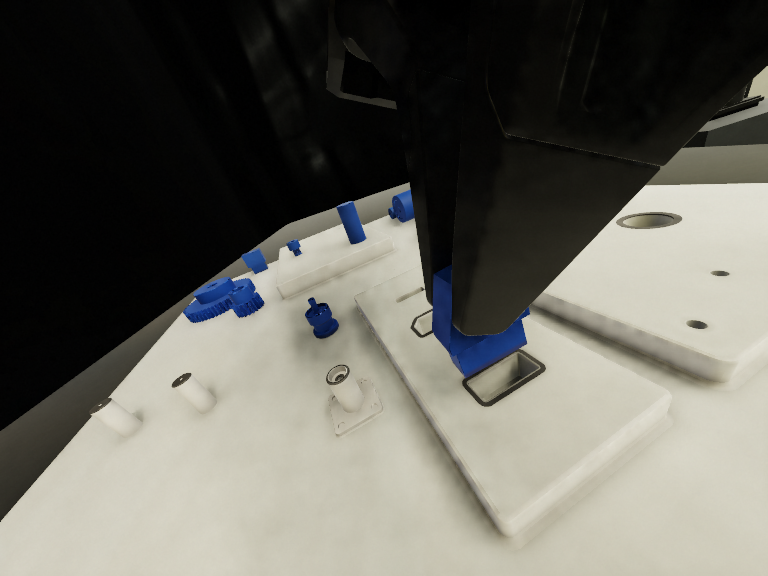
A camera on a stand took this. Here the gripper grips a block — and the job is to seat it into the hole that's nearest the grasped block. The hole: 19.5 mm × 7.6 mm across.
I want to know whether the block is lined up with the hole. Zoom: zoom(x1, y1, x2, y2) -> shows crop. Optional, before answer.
zoom(400, 300, 540, 440)
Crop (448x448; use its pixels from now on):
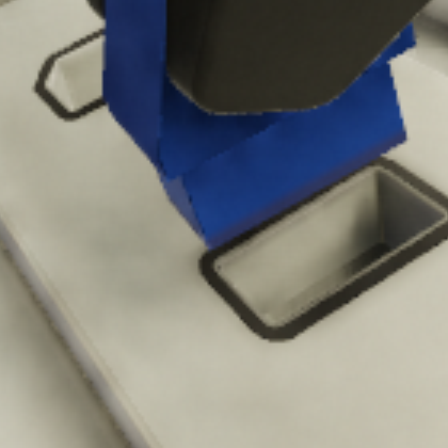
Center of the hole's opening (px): (328, 240)
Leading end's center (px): (283, 170)
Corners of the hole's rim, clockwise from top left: (215, 264), (376, 167), (446, 215), (273, 324)
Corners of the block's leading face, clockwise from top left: (167, 199), (349, 99), (409, 140), (210, 251)
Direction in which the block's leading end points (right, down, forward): [0.41, 0.83, 0.38]
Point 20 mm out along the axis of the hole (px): (309, 72)
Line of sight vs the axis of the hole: 40°
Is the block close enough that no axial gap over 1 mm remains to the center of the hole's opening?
No
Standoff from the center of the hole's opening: 13.3 mm
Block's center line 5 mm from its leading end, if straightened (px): (277, 125)
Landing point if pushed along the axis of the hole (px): (299, 277)
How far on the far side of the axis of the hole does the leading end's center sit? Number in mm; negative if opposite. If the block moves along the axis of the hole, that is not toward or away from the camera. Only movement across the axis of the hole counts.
-4.2
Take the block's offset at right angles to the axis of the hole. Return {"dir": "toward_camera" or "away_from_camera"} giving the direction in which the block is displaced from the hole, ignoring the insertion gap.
{"dir": "toward_camera"}
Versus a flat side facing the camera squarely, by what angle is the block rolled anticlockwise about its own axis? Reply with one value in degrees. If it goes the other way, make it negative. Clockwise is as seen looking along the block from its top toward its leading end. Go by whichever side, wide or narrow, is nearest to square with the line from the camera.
23
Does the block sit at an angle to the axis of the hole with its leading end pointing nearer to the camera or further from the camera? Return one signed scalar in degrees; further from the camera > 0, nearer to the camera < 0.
-1
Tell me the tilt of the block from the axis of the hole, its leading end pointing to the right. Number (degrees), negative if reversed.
7
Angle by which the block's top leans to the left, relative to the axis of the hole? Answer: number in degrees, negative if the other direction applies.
7
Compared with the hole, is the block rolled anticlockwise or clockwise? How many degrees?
Clockwise, 6°
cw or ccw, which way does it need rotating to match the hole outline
ccw
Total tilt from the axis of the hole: 7°
